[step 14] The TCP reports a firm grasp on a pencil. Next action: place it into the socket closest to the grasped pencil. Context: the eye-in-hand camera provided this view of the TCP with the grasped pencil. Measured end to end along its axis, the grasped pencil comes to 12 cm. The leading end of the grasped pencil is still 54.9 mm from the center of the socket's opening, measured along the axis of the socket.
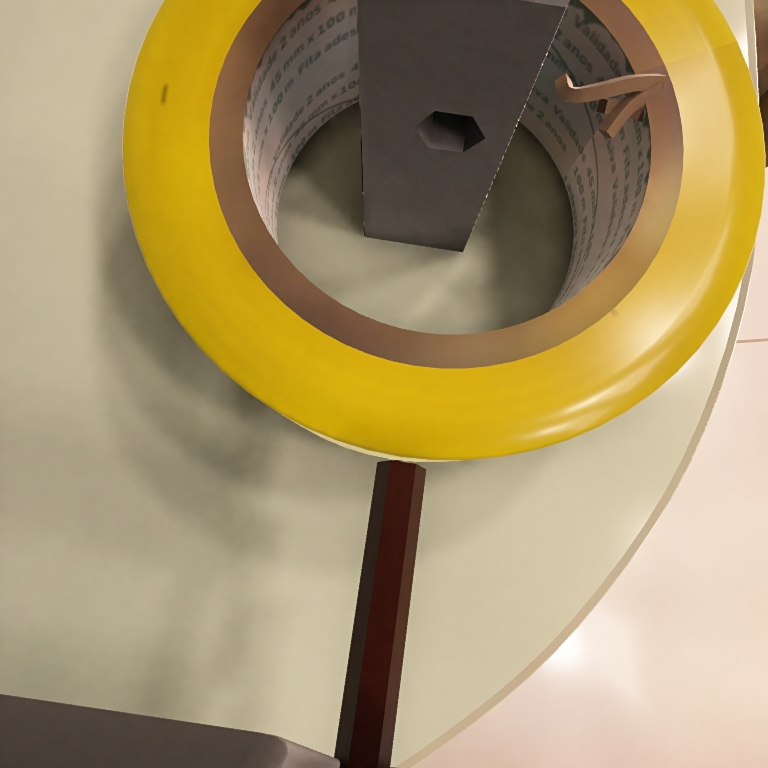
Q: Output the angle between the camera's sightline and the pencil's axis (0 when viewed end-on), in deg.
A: 79.8°
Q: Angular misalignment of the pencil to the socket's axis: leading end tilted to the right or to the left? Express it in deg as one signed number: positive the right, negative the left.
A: -0.8
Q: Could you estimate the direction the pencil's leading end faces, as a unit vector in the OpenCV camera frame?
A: [0.14, -0.94, 0.30]
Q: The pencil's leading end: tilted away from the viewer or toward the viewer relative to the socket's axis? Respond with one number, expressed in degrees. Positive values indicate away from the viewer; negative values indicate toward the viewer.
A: +9.6
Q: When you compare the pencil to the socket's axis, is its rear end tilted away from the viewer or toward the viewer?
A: toward
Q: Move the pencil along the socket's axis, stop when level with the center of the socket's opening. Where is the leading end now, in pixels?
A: (451, 133)
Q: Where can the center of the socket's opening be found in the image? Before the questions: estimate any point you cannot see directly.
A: (449, 132)
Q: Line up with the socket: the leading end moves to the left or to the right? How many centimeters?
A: left, 0.03 cm
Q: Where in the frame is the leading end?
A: (401, 464)
